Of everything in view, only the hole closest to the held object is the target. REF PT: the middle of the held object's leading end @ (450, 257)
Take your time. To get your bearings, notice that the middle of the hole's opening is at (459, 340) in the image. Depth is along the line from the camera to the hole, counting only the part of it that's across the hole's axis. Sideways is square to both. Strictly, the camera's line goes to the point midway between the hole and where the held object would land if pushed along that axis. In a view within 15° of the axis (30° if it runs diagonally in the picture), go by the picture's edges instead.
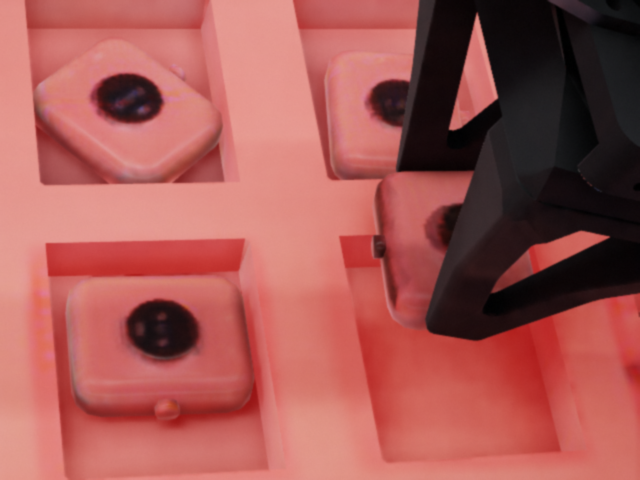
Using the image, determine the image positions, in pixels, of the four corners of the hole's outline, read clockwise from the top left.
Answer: (337, 234), (529, 230), (588, 452), (382, 463)

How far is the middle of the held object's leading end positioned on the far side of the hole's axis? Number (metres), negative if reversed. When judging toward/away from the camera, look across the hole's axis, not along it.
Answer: 0.0162

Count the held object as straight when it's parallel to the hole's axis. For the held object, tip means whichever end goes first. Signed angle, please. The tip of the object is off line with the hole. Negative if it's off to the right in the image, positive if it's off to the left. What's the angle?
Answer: -2.7°

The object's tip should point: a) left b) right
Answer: a

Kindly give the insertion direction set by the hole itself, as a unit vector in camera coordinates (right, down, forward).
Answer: [-0.18, 0.58, 0.80]

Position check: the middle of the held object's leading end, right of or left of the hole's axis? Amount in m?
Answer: Left, 0.0095 m

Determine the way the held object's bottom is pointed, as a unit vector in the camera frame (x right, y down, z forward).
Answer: [-0.12, 0.57, 0.81]

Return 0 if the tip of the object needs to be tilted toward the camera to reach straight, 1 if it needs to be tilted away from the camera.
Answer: 0

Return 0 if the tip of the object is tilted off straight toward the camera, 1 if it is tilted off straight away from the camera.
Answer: 1

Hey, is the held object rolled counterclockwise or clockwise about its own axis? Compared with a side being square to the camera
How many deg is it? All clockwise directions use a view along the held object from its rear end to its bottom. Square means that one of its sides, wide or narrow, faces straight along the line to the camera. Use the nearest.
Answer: Counterclockwise, 22.9°

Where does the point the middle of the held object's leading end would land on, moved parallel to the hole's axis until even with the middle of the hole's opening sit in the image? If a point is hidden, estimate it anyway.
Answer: (444, 273)
